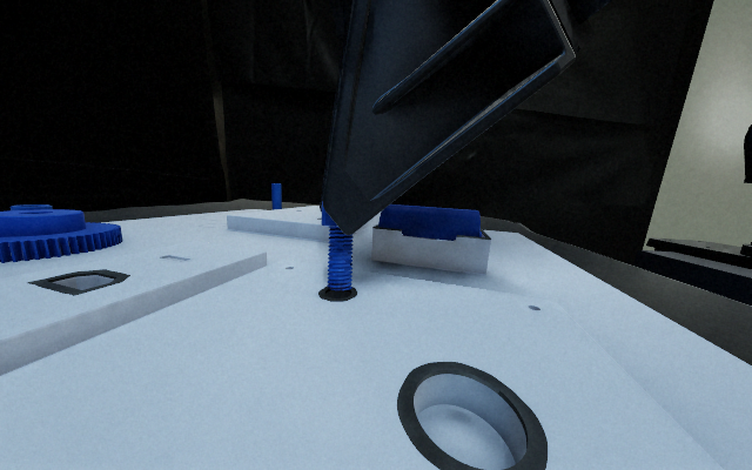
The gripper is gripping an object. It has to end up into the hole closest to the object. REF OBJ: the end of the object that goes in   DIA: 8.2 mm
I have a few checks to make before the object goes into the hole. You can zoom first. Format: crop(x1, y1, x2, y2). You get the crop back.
crop(290, 200, 410, 320)
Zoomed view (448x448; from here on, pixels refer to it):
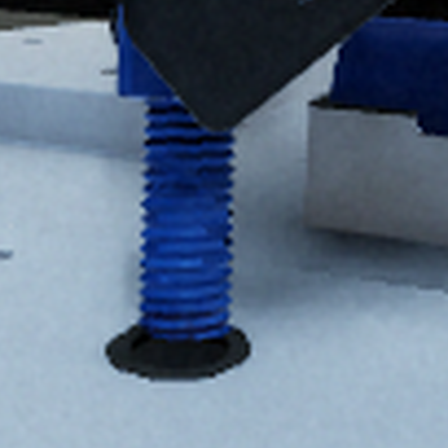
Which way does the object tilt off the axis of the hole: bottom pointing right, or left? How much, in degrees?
0°
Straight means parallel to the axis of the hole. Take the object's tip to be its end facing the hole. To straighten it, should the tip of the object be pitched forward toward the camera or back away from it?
The tip should be pitched back away from the camera.
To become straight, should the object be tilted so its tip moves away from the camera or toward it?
It should be tilted so its tip moves away from the camera.
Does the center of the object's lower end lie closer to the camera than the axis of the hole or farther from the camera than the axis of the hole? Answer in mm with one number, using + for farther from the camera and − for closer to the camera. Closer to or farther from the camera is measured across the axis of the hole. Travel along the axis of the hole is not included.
0
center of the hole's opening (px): x=180, y=347
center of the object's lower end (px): x=184, y=328
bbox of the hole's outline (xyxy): [129, 326, 230, 369]
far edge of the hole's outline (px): x=180, y=326
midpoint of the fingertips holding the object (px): x=156, y=79
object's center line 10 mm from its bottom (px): x=187, y=215
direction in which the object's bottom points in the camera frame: [-0.03, 1.00, 0.01]
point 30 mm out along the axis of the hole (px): x=188, y=6
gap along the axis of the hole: 2 mm
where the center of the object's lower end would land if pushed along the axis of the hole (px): x=183, y=346
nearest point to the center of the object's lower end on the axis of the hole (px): x=180, y=329
